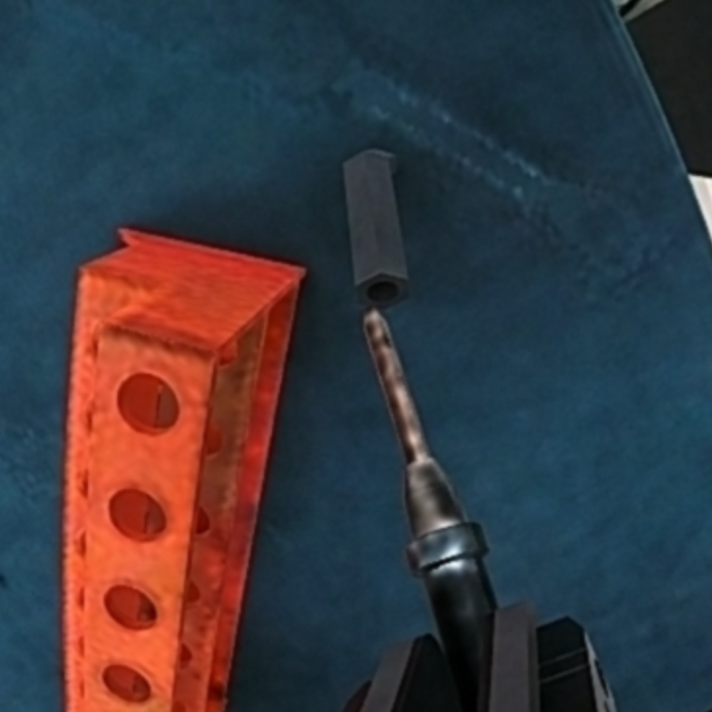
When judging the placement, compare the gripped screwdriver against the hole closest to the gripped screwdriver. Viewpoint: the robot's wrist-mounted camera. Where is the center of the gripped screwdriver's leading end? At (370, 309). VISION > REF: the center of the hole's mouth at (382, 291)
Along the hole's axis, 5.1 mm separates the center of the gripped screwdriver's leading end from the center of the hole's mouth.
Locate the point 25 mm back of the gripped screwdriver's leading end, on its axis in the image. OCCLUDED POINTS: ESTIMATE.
(405, 420)
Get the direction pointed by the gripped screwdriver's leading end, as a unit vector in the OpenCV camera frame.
[-0.23, -0.81, 0.54]
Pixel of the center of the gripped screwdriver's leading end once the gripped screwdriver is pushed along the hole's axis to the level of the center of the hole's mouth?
(367, 289)
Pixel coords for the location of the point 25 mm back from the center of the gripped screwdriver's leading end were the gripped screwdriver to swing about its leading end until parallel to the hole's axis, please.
(382, 419)
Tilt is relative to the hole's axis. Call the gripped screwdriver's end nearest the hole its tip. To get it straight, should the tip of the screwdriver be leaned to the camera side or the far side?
Lean it 5° to the far side.
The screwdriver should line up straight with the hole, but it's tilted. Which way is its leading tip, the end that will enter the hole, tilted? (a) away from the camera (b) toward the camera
b
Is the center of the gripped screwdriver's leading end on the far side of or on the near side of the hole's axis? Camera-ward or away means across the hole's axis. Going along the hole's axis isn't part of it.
near side
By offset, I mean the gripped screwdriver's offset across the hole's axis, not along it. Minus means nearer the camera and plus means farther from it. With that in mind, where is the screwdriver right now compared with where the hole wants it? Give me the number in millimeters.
-1.3 mm
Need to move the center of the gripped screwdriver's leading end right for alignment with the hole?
yes
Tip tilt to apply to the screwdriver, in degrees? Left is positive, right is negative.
-10°
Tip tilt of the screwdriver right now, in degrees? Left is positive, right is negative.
+10°
